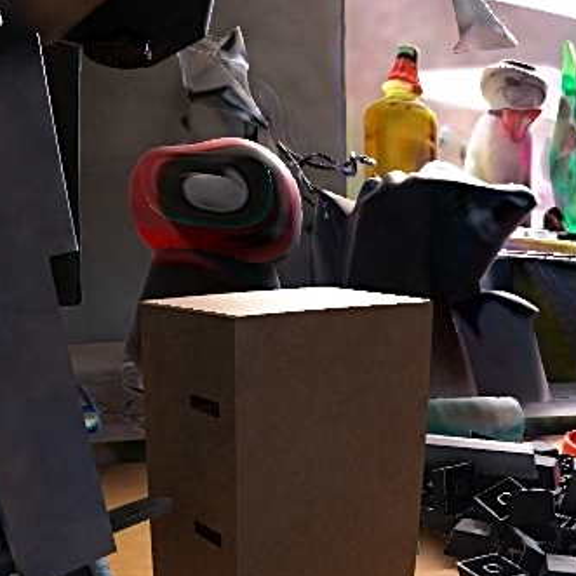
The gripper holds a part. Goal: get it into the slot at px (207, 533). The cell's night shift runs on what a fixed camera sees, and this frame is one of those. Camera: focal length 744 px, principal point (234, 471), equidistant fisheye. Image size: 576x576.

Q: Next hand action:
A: Tilt the part's rear end 5.5 deg toward the top of the picture, pivoting on its leading end. Twist it 4.6 deg clockwise, as seen from its rear end. Shift the part 8.0 mm toward the bottom of the picture and 4.7 mm nearer to the camera. Then push it straight in.
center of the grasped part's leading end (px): (167, 500)
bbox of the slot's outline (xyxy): [194, 519, 221, 548]
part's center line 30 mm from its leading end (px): (24, 553)
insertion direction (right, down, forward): [0.82, -0.20, 0.54]
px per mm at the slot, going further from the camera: 2.6
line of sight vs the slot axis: 60.3 deg
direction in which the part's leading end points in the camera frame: [0.80, -0.29, 0.53]
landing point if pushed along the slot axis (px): (185, 496)
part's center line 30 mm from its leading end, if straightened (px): (19, 537)
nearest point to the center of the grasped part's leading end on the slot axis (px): (189, 538)
